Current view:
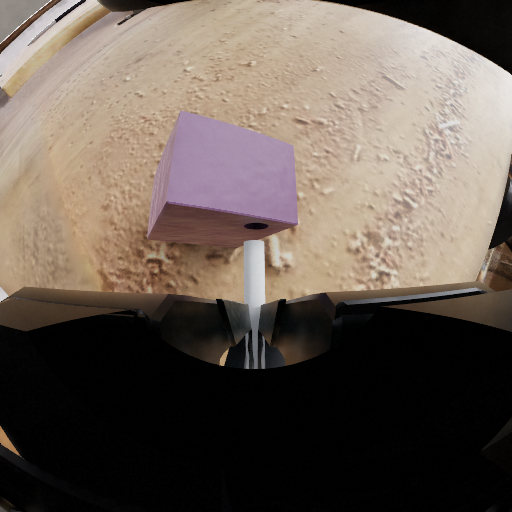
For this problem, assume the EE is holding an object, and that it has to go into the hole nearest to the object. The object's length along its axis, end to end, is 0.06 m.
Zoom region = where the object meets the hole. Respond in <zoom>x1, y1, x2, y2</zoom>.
<zoom>200, 200, 320, 320</zoom>
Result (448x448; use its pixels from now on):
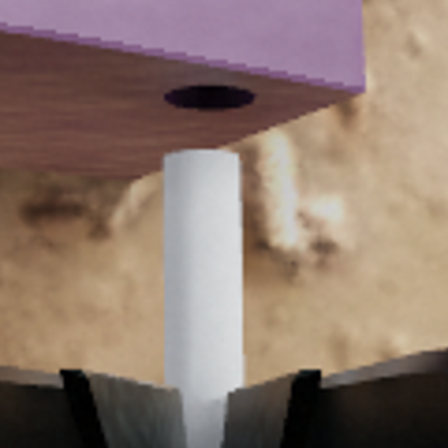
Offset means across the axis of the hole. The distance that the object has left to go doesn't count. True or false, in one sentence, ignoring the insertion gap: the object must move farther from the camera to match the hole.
False, it must not move farther from the camera.
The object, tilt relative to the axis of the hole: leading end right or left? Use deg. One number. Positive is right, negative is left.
-0.9
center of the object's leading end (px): (201, 158)
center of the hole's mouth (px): (210, 98)
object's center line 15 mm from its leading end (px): (203, 305)
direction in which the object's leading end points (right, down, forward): [-0.01, -0.98, 0.17]
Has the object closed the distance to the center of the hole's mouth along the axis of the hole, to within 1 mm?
no
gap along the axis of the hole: 5.5 mm
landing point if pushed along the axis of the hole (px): (201, 106)
